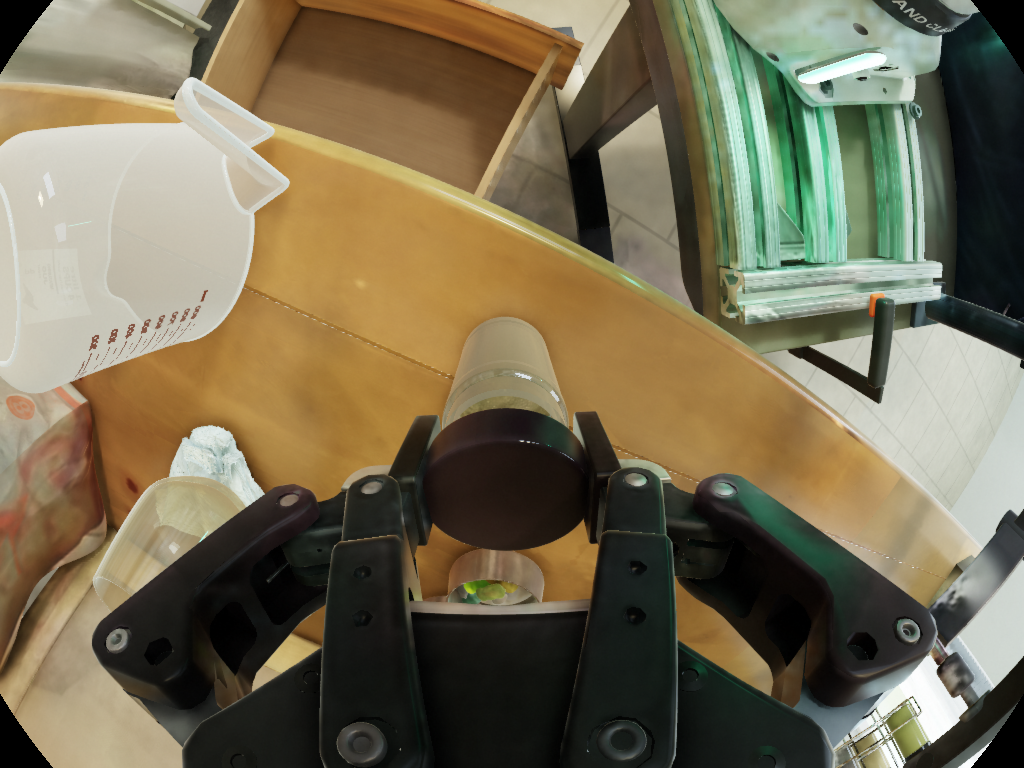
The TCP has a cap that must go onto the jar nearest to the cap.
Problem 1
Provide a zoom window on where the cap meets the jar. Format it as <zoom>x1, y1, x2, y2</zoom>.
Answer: <zoom>390, 370, 640, 620</zoom>
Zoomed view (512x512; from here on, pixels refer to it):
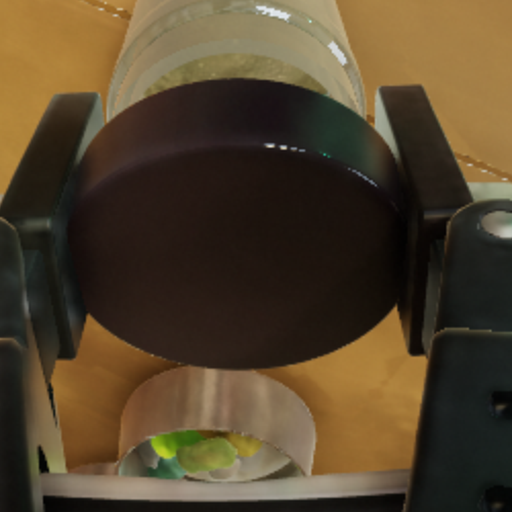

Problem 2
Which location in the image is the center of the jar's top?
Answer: (236, 160)

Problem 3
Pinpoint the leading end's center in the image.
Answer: (238, 207)

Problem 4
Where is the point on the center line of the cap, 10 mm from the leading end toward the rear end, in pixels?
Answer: (238, 264)

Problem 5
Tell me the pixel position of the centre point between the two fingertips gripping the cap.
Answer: (240, 143)

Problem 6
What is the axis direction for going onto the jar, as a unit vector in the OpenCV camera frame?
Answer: [-0.02, -0.38, 0.93]

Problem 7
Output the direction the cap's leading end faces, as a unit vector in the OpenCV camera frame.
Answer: [-0.01, -0.55, 0.83]

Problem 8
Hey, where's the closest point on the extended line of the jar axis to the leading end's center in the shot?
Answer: (237, 208)

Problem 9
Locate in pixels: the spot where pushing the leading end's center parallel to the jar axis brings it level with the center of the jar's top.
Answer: (237, 159)

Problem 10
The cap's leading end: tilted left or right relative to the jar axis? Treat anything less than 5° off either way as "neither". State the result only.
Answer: neither

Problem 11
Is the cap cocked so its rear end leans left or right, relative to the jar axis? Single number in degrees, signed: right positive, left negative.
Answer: -1

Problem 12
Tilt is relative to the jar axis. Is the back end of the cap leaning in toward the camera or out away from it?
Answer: away

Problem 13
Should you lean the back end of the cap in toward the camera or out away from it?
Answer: toward
